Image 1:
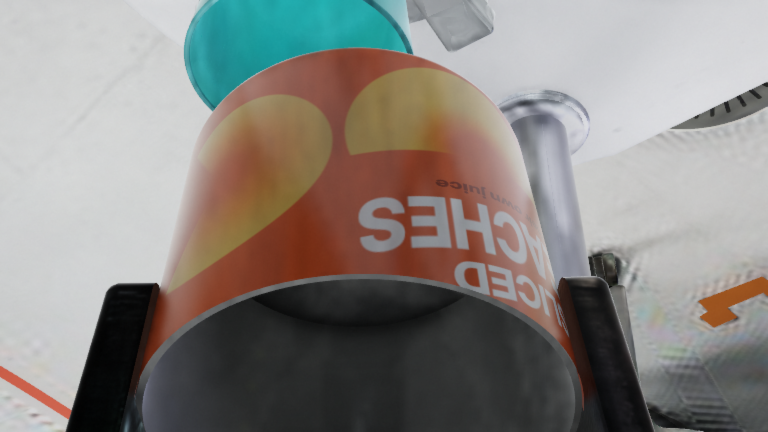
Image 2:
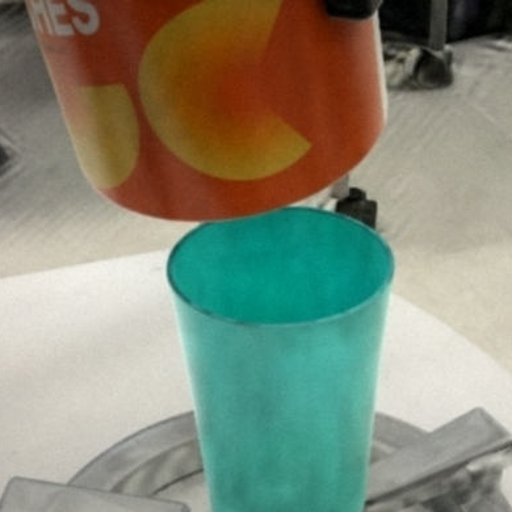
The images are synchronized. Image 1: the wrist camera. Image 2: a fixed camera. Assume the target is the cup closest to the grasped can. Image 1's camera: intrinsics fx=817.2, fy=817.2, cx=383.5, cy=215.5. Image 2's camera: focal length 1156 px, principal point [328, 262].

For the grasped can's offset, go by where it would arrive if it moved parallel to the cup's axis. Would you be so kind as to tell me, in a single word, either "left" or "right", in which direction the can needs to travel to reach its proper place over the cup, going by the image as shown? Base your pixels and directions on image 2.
right
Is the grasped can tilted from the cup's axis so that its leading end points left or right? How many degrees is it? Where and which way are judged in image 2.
Right, 8°
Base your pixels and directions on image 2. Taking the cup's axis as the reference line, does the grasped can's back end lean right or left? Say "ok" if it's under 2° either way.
Left
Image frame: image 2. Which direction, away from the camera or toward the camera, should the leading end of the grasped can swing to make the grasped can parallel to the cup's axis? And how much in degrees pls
Toward, 9°
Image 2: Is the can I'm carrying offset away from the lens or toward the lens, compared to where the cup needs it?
It's offset away from the lens.
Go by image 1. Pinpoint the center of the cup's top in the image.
[300, 72]
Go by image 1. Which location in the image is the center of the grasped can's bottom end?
[358, 190]
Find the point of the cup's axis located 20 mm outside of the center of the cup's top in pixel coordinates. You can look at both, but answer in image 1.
[291, 142]
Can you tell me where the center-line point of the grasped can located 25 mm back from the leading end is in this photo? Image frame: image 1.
[359, 281]
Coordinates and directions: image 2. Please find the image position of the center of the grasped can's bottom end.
[233, 125]
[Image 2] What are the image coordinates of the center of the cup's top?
[280, 260]
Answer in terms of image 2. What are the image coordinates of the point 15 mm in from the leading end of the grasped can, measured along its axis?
[219, 63]
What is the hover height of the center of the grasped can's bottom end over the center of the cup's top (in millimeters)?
26.6 mm
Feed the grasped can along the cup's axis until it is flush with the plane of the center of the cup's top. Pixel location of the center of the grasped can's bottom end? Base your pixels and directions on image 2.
[238, 234]
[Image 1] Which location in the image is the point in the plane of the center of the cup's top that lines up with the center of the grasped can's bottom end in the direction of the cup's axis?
[363, 94]
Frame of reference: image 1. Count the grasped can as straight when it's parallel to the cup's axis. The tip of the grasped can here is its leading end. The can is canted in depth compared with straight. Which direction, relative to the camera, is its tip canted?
Away from the camera
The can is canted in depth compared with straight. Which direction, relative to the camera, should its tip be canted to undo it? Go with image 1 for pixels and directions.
Toward the camera
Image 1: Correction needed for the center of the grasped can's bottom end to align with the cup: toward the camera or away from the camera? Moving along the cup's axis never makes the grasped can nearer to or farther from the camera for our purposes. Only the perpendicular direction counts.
Toward
